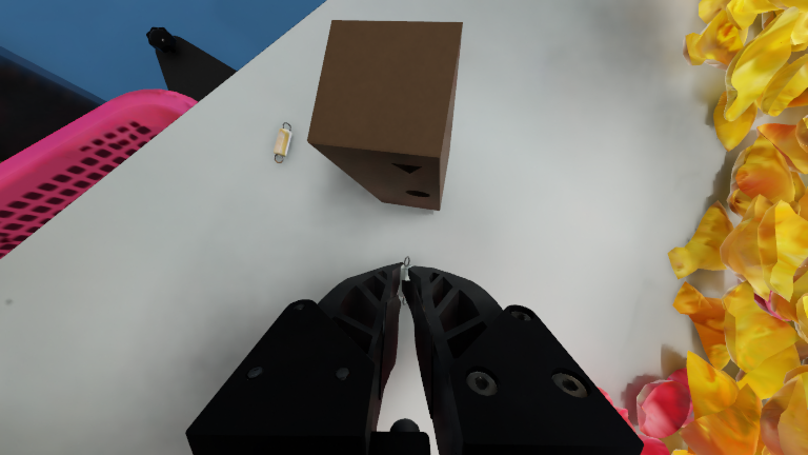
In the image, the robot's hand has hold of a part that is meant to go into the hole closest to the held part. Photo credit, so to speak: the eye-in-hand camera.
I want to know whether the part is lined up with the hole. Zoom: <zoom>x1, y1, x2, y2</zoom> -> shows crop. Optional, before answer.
<zoom>350, 140, 520, 310</zoom>
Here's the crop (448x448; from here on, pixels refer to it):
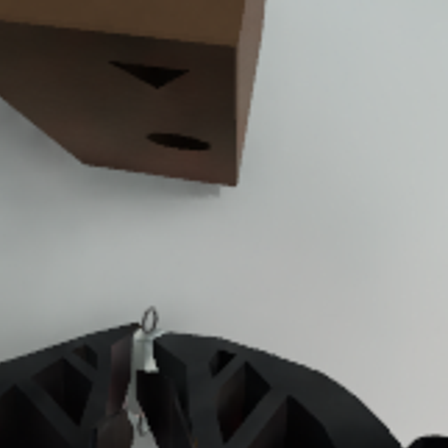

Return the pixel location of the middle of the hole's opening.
(178, 142)

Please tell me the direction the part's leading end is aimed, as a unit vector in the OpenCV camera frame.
[0.04, -0.99, -0.16]

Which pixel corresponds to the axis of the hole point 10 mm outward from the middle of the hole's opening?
(168, 196)

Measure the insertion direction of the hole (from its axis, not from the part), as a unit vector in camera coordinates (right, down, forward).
[0.17, -0.98, 0.06]

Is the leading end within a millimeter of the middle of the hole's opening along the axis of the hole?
No

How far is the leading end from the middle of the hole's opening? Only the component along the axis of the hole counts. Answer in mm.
30 mm

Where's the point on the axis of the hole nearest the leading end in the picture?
(149, 307)

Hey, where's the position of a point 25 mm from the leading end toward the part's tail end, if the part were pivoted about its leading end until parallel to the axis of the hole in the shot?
(127, 438)

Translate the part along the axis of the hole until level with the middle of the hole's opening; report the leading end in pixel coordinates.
(177, 150)

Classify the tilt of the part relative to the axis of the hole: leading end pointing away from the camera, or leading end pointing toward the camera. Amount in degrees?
Toward, 13 degrees

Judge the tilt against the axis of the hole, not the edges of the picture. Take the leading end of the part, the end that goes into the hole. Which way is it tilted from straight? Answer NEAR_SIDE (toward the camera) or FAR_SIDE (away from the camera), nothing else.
NEAR_SIDE

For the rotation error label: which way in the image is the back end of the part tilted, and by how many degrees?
Right, 7°

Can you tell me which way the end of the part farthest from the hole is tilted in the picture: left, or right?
Right

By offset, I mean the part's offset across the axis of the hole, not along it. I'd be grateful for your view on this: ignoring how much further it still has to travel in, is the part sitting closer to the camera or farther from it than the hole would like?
farther

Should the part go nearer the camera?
Yes
